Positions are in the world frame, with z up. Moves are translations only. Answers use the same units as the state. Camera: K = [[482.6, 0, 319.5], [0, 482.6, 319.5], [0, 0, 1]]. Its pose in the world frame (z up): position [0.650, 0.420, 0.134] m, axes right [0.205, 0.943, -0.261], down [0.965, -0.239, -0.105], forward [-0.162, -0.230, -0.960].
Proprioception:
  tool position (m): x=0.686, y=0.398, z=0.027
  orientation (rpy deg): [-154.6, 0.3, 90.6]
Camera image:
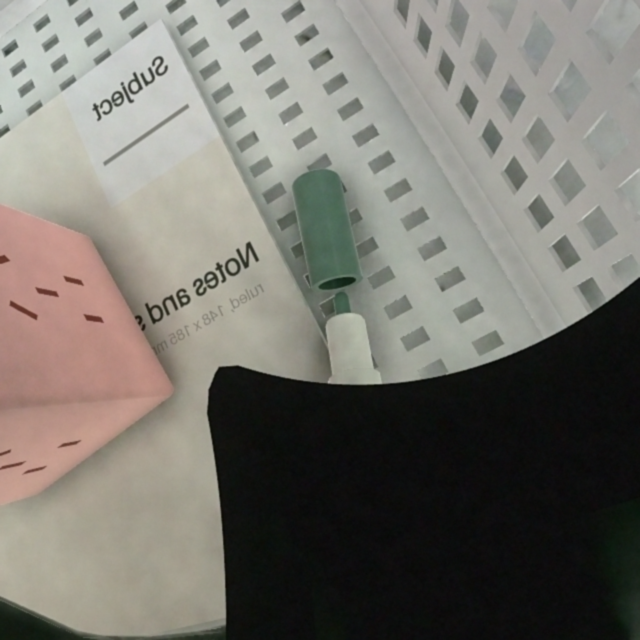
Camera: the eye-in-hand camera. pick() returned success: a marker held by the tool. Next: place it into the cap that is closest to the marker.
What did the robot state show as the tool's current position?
x=0.686, y=0.398, z=0.027
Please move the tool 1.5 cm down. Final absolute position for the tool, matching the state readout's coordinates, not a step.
x=0.686, y=0.398, z=0.012
